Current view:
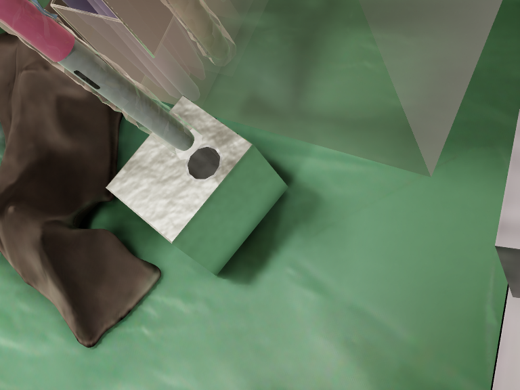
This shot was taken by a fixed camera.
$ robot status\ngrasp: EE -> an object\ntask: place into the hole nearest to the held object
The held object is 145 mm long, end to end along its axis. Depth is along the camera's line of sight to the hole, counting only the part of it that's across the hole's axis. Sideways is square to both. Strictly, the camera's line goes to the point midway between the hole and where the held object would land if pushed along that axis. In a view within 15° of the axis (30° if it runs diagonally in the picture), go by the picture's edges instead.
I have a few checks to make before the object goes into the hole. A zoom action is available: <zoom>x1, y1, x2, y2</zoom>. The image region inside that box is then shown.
<zoom>90, 30, 270, 210</zoom>
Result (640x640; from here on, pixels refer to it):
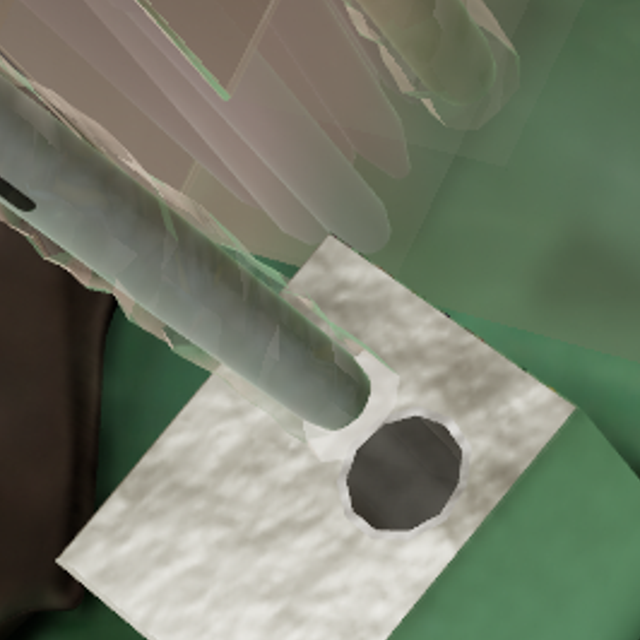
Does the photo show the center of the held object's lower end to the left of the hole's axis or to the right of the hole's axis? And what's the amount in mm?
Right, 1.3 mm
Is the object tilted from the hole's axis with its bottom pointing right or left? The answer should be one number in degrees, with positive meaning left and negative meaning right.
-6
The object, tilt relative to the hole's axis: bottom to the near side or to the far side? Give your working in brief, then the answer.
If it were straight, the object would be seen about 36° from end-on
It's seen about 52° from end-on
Its tail end leans 52 - 36 = 16° to the far side, so its bottom points to the near side
Final answer: Near side
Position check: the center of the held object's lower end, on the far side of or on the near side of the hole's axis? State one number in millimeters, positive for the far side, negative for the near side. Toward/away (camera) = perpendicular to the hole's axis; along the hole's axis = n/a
-2.7
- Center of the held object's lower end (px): [350, 405]
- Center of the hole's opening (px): [404, 473]
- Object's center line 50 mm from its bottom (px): [87, 206]
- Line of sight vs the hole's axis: 34°
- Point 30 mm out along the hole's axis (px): [313, 382]
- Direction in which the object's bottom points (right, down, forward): [0.57, 0.43, 0.70]
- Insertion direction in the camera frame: [0.34, 0.36, 0.87]
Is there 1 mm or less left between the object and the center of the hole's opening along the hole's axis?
No
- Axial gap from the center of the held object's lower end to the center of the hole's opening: 24.2 mm
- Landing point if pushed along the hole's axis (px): [422, 478]
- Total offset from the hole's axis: 3.0 mm
